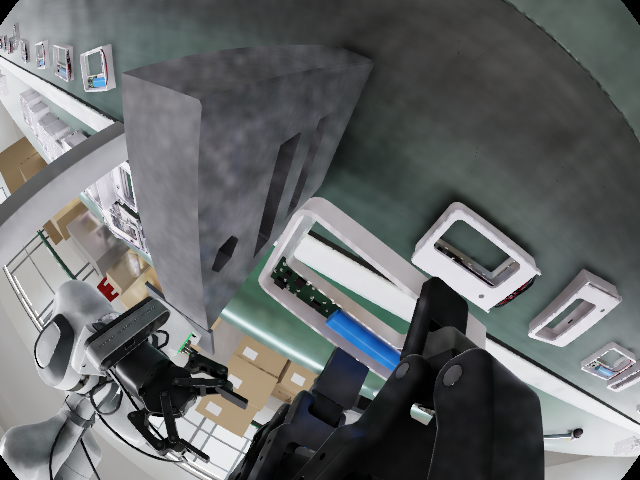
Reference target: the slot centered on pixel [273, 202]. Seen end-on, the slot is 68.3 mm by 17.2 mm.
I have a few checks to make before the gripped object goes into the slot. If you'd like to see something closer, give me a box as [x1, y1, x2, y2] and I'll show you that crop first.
[200, 60, 510, 370]
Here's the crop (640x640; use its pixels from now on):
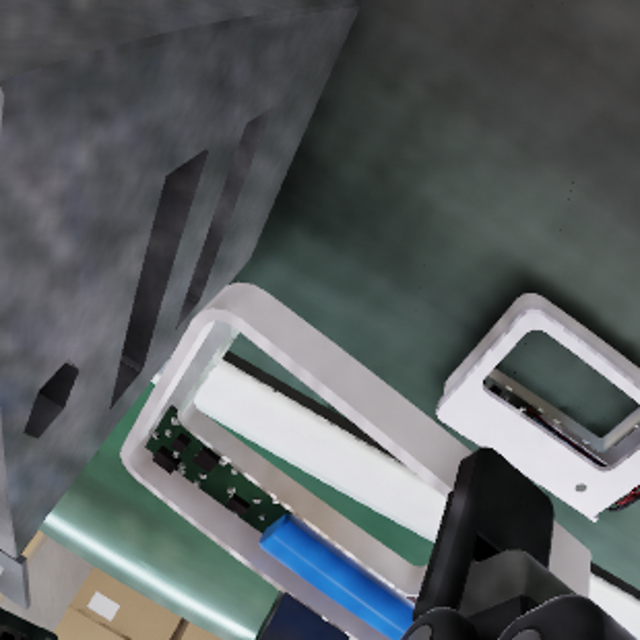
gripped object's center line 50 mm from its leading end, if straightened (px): [367, 493]
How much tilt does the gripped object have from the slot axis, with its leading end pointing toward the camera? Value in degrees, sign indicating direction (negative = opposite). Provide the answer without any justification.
3
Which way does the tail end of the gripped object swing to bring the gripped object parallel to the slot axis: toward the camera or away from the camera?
toward
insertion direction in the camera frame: [-0.87, -0.49, 0.04]
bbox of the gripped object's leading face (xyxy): [117, 276, 229, 456]
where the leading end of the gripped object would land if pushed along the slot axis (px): [117, 352]
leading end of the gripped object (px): [164, 379]
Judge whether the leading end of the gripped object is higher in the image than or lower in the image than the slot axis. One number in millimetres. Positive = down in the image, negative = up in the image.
14.4
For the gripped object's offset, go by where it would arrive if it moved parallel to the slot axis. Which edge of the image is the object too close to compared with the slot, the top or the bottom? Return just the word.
bottom
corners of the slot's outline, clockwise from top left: [166, 175], [210, 146], [143, 369], [109, 410]
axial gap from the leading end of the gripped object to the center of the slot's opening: 11.9 mm
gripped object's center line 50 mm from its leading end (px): [348, 516]
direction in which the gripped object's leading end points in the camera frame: [-0.80, -0.60, 0.00]
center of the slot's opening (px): [150, 295]
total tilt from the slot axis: 8°
